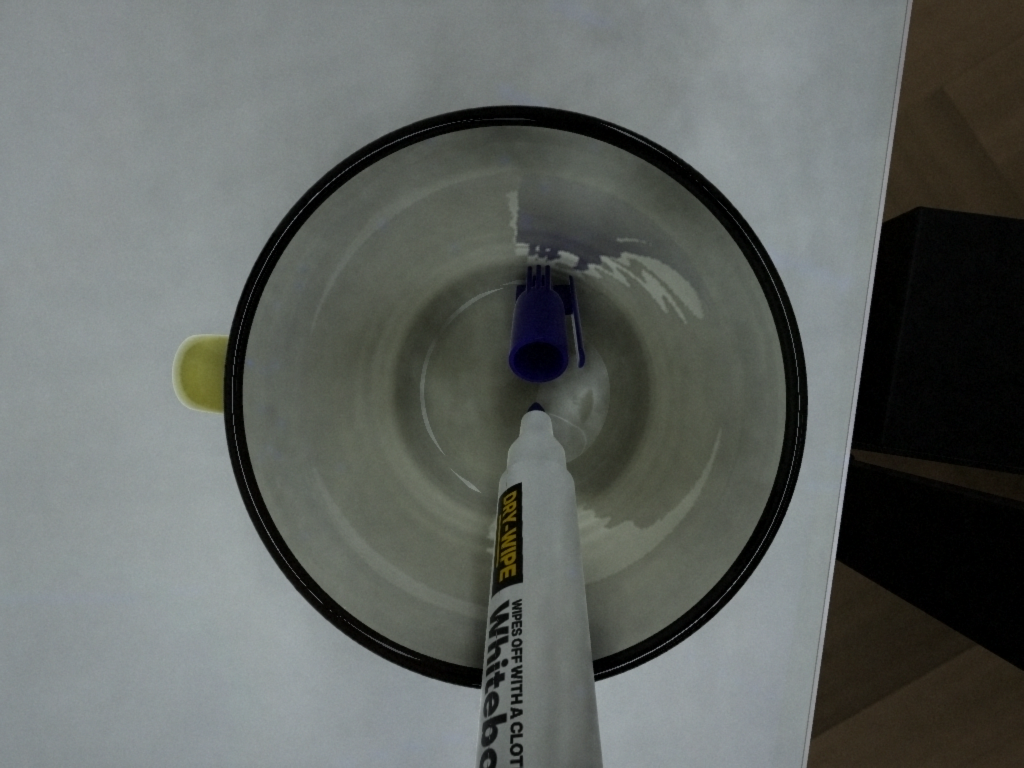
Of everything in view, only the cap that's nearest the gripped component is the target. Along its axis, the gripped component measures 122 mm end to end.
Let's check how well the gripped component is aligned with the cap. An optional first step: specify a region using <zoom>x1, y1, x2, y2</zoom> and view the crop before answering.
<zoom>430, 280, 650, 500</zoom>
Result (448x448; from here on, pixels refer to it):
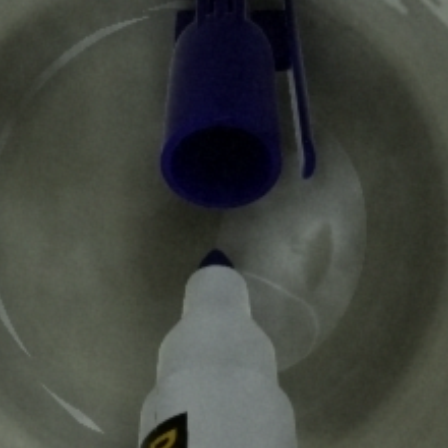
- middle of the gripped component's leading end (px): (216, 253)
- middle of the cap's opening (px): (220, 166)
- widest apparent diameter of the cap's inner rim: 102 px
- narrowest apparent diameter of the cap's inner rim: 77 px
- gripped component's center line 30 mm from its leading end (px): (217, 432)
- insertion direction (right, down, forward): [0.05, -0.69, 0.72]
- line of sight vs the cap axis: 41 degrees
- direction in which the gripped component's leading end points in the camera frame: [0.04, -0.54, 0.84]
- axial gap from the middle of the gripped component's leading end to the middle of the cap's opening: 11 mm
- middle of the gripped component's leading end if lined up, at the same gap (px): (220, 224)
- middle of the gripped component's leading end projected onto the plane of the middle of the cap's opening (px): (217, 195)
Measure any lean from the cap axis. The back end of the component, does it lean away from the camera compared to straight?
No
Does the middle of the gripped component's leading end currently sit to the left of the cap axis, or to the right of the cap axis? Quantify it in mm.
0 mm
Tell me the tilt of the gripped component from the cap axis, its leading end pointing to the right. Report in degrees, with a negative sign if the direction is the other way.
-1
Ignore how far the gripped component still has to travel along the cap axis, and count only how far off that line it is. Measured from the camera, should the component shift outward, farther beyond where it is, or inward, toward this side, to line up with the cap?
Inward
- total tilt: 11 degrees
